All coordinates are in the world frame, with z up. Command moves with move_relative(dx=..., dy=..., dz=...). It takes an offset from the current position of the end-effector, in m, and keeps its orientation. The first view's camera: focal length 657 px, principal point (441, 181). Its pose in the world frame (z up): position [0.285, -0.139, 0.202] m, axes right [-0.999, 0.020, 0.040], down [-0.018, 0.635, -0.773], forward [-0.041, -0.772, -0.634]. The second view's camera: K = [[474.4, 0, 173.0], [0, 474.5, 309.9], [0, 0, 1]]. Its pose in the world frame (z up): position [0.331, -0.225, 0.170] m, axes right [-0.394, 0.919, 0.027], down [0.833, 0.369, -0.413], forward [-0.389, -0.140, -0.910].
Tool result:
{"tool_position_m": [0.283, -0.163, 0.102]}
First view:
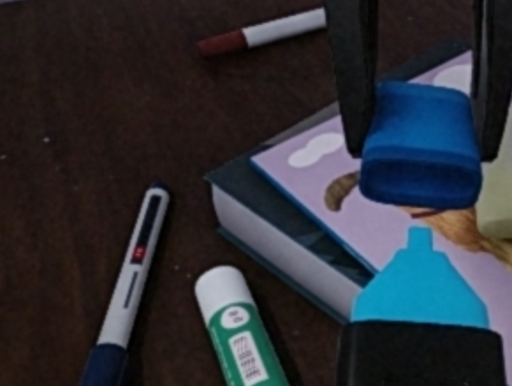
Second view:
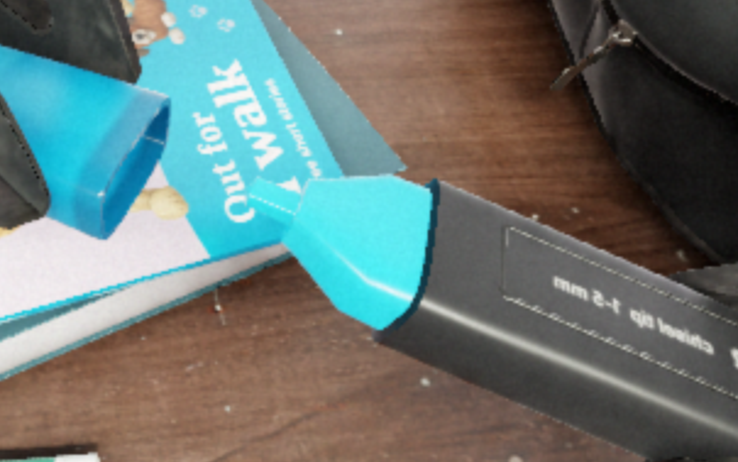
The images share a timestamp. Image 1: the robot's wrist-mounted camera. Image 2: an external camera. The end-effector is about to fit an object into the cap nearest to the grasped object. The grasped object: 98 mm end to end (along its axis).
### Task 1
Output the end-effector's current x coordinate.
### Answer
0.283 m
